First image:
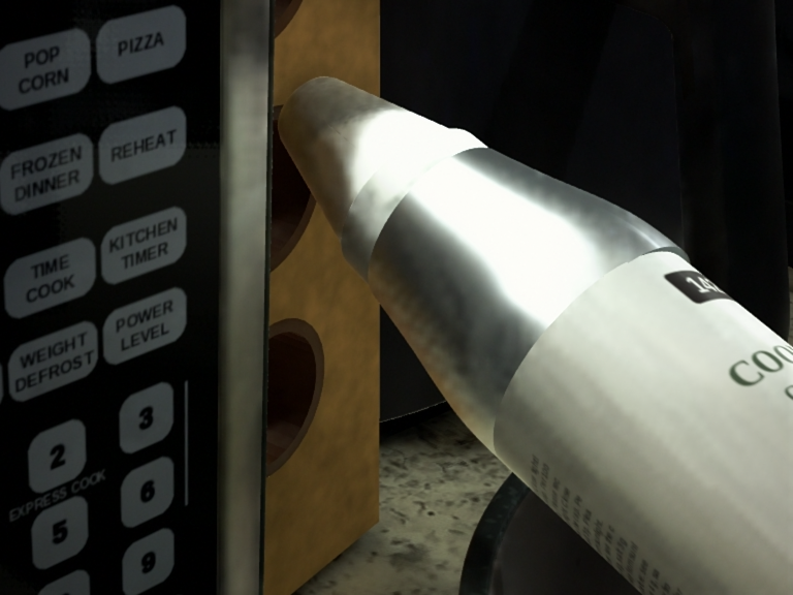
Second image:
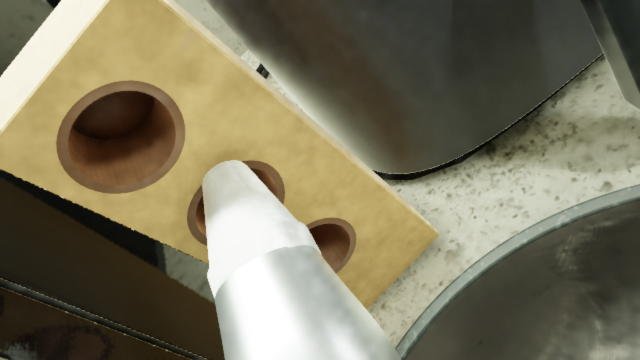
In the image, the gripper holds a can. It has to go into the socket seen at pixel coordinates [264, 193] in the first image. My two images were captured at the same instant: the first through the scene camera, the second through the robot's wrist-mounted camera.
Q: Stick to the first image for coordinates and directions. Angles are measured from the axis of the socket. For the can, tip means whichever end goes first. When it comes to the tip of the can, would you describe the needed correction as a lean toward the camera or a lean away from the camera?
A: Toward
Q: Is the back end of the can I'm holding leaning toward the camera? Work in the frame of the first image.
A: Yes.
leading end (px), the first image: [304, 105]
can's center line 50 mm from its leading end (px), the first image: [452, 234]
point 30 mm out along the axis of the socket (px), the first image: [373, 229]
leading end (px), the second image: [223, 172]
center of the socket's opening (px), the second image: [237, 206]
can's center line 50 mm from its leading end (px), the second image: [274, 286]
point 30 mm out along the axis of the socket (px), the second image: [264, 251]
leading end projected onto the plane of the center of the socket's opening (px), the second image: [220, 167]
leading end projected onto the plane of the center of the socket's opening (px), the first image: [290, 101]
